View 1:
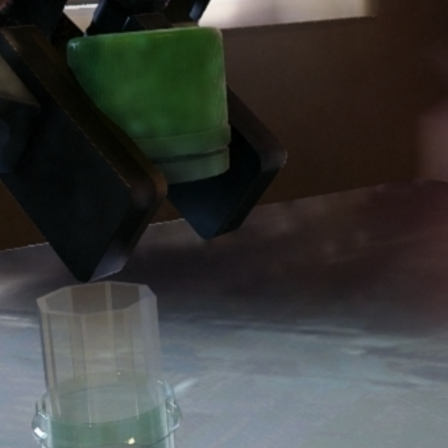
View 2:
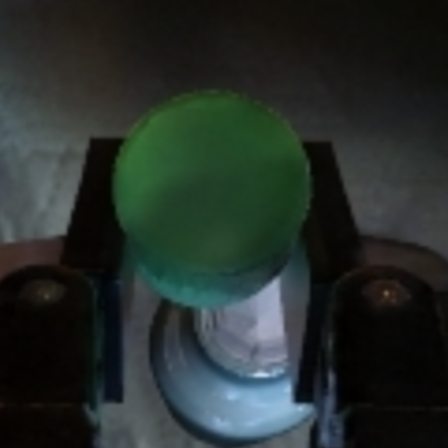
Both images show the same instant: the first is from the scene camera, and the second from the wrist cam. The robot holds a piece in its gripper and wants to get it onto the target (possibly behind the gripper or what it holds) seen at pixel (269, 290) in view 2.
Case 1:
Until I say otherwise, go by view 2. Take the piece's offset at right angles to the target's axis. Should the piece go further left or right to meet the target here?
right
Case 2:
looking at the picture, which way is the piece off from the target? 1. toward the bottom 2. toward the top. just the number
2
